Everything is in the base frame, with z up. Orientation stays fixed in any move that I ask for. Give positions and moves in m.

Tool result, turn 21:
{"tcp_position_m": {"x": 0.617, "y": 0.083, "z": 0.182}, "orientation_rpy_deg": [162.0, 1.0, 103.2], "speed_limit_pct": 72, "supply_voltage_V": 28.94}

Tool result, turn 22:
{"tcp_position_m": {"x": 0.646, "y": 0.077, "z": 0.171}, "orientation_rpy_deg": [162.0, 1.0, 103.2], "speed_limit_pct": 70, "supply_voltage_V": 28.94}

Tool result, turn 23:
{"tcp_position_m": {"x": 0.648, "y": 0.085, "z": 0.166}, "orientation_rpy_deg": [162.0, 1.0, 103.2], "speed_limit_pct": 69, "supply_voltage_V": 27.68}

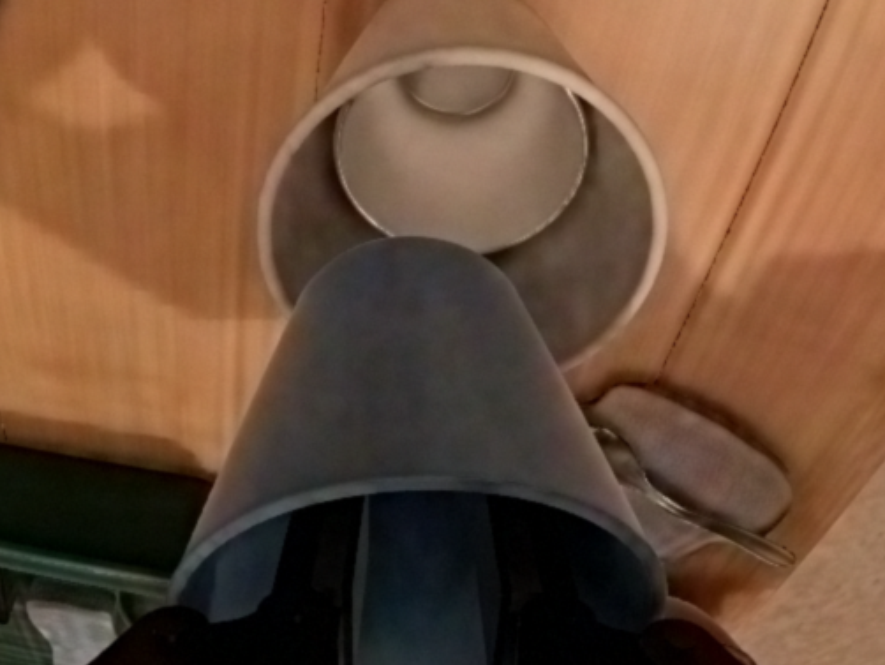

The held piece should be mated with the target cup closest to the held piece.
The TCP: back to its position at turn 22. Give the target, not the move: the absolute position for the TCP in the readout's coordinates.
{"x": 0.646, "y": 0.077, "z": 0.171}
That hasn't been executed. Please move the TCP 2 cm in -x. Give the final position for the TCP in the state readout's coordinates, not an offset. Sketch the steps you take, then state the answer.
Now at {"x": 0.648, "y": 0.085, "z": 0.166}
Move by {"x": -0.020, "y": 0.000, "z": 0.000}
x: 0.648 - 0.020 = 0.628
y: 0.085 + 0.000 = 0.085
z: 0.166 + 0.000 = 0.166
Answer: {"x": 0.628, "y": 0.085, "z": 0.166}
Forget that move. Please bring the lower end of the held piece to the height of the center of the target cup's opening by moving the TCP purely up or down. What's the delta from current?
{"x": 0.000, "y": 0.000, "z": -0.007}
